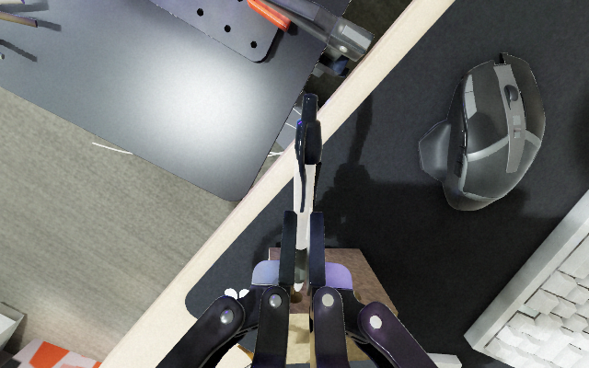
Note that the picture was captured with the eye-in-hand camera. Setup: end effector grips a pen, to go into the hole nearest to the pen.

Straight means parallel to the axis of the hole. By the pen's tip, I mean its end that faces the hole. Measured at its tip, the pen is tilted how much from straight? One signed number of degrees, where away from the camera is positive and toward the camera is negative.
+20°
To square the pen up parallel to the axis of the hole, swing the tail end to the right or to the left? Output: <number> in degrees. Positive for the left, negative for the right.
-1
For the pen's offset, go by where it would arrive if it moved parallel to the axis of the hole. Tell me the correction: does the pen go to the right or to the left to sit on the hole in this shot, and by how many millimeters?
To the left, 1.7 millimeters
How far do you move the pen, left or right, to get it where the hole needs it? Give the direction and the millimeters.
1.7 mm left
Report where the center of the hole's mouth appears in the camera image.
(294,296)
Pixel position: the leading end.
(297,289)
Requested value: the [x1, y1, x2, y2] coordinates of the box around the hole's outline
[286, 290, 302, 303]
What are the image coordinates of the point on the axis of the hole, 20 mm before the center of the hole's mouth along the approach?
(296,275)
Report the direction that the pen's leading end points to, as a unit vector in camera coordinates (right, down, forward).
[-0.03, 0.78, 0.62]
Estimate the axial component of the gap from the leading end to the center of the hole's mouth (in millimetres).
7.4 mm
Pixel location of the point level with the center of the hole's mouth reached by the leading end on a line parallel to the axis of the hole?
(296,297)
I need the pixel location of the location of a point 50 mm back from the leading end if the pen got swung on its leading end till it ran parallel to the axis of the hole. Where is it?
(304,230)
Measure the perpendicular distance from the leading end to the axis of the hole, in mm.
1.7 mm
